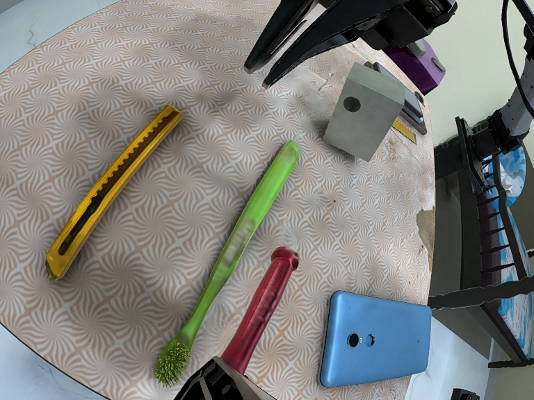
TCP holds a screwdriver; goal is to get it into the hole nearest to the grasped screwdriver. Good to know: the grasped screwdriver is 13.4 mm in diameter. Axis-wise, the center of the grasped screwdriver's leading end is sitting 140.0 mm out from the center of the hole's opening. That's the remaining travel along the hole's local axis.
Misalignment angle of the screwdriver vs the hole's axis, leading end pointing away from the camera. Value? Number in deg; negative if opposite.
+26
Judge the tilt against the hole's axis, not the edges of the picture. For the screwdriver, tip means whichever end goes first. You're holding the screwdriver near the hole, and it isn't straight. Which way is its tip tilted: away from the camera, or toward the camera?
away
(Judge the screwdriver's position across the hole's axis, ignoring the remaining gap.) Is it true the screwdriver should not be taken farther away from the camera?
Yes
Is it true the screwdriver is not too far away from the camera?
No
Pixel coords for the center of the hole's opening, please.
(351, 104)
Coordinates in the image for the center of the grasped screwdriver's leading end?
(286, 256)
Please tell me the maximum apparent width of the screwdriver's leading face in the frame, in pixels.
28
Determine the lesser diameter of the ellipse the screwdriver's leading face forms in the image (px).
21
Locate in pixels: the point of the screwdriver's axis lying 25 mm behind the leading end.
(269, 292)
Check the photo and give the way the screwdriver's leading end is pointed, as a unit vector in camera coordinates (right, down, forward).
[0.34, -0.42, 0.84]
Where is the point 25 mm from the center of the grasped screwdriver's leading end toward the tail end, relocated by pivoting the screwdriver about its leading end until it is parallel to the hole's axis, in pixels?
(264, 303)
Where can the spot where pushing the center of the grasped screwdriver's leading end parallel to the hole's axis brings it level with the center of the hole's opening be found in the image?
(351, 107)
